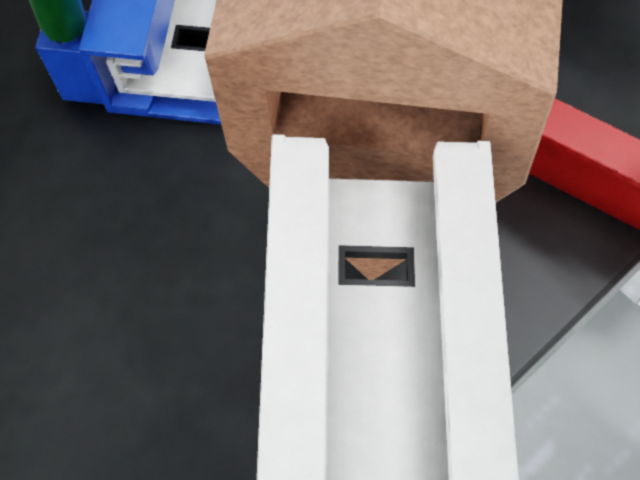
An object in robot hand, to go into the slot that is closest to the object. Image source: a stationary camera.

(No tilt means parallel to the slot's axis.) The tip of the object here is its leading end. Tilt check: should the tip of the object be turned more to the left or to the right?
right
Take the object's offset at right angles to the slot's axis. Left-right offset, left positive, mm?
-2 mm
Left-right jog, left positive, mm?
2 mm
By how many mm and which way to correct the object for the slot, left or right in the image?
2 mm left
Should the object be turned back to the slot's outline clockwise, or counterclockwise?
counterclockwise
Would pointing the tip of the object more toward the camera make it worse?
No
